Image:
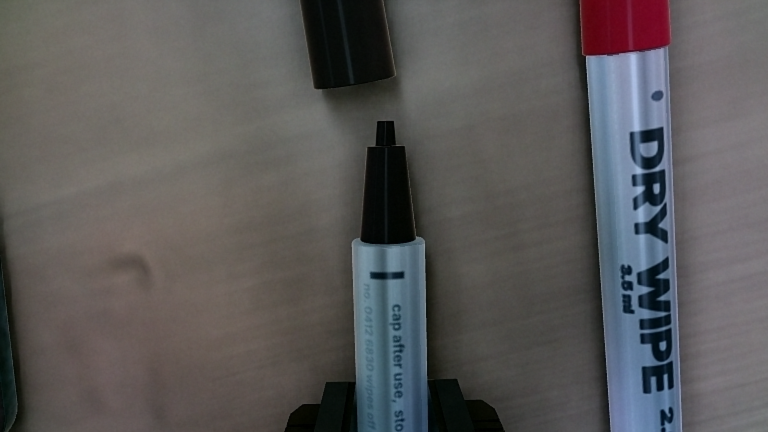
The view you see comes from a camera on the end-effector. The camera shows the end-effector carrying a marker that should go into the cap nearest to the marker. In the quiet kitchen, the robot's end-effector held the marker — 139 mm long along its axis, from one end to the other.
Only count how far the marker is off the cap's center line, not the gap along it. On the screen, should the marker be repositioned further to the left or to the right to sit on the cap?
It should be repositioned further to the left.
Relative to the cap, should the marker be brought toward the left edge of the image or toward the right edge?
It should be brought toward the left edge.
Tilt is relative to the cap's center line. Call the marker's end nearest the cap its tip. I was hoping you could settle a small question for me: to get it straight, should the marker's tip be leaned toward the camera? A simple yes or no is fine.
Yes
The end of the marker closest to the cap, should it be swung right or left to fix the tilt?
It should be swung left.
